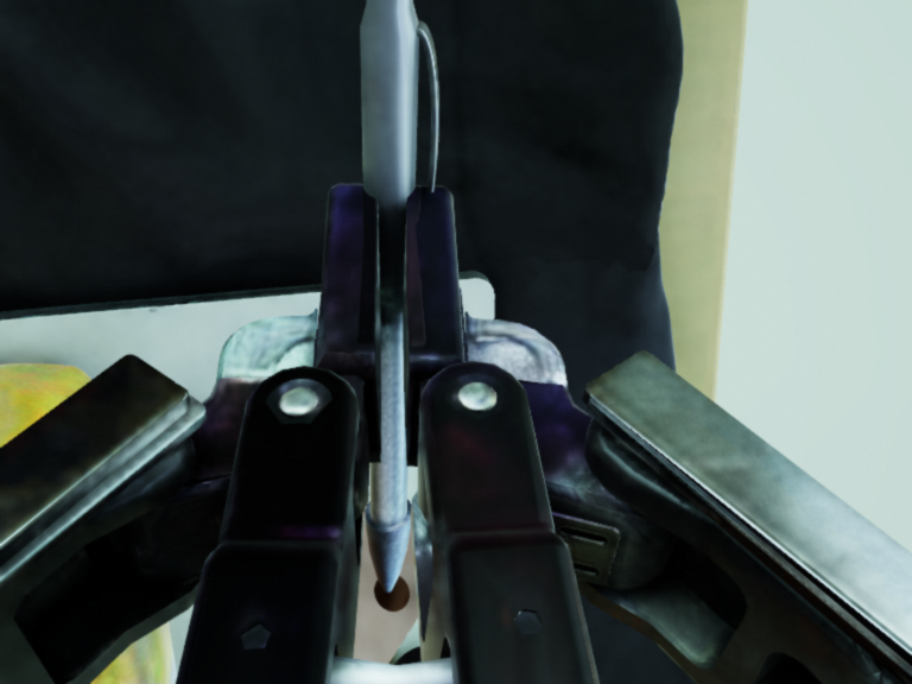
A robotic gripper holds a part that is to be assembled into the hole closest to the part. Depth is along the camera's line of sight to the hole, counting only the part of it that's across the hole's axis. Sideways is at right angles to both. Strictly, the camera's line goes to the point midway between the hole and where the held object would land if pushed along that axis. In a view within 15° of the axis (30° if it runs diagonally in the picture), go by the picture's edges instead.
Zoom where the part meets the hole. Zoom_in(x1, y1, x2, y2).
zoom_in(320, 500, 490, 670)
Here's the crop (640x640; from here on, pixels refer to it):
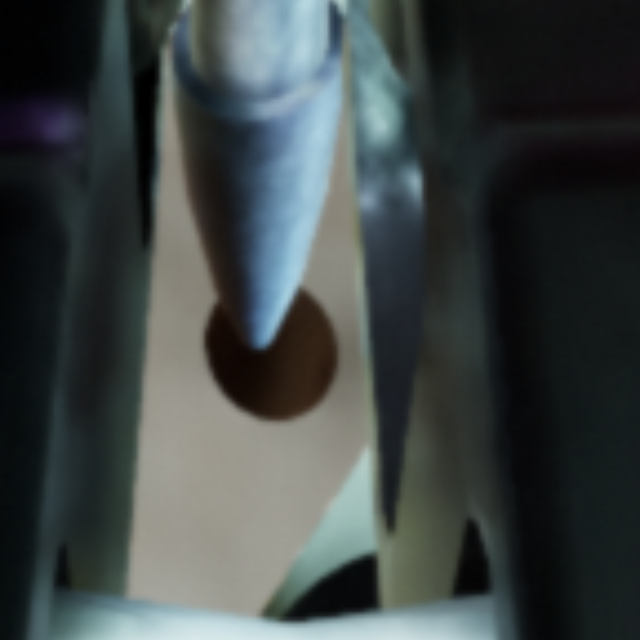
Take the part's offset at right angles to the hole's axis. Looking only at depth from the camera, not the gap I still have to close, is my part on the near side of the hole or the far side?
It's on the near side.
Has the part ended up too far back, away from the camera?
No
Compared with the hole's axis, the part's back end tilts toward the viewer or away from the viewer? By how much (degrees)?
12° toward
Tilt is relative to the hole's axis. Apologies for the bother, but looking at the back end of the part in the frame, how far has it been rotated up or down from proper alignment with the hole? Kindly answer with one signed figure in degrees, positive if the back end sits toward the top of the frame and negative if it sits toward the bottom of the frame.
+23°
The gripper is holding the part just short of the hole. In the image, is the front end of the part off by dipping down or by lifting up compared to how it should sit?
down
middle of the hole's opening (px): [271, 347]
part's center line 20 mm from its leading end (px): [257, 143]
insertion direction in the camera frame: [-0.47, 0.55, 0.69]
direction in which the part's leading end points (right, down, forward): [-0.05, 0.72, 0.69]
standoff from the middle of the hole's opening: 2 mm
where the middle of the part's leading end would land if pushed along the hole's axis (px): [243, 346]
